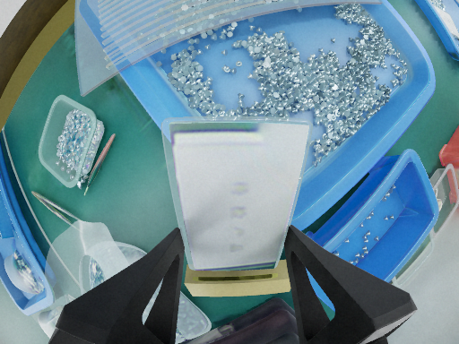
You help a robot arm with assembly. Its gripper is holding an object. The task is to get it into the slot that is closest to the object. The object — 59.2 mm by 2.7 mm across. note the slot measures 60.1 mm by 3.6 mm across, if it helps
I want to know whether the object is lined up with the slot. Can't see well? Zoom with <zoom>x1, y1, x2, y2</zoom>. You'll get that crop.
<zoom>100, 20, 380, 300</zoom>
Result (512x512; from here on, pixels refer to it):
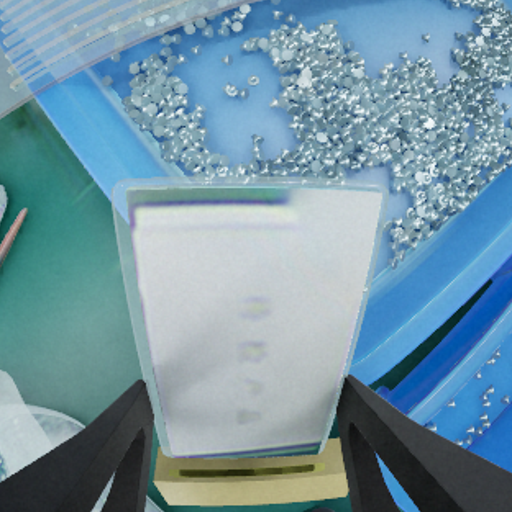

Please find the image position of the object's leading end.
(243, 456)

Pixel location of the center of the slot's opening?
(246, 472)

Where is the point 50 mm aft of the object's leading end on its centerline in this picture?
(247, 362)

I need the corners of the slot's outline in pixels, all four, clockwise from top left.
(179, 469), (314, 464), (315, 471), (178, 476)

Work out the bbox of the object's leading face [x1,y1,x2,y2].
[164, 449, 321, 458]

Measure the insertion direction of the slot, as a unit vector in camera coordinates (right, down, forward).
[0.08, 0.82, 0.57]

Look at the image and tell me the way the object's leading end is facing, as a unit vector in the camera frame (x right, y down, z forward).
[-0.01, 0.85, 0.53]

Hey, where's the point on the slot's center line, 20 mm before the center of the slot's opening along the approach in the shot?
(243, 451)

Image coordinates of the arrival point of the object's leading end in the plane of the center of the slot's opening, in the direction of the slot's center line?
(247, 485)

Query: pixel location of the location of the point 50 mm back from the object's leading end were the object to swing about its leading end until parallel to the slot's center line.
(230, 370)

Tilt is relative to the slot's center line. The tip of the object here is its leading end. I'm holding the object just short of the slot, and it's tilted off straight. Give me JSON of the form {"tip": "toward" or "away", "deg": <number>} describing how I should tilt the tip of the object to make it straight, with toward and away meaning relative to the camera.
{"tip": "away", "deg": 2}

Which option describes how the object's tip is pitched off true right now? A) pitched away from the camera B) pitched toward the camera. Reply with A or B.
B

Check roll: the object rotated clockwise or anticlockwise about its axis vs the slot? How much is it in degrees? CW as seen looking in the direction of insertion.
Anticlockwise, 1 degree

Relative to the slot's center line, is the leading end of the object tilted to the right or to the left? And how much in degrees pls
Left, 5 degrees

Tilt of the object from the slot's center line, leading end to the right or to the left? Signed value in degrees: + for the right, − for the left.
-5

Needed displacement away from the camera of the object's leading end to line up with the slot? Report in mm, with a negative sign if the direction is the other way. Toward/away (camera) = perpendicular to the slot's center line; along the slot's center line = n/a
6.7
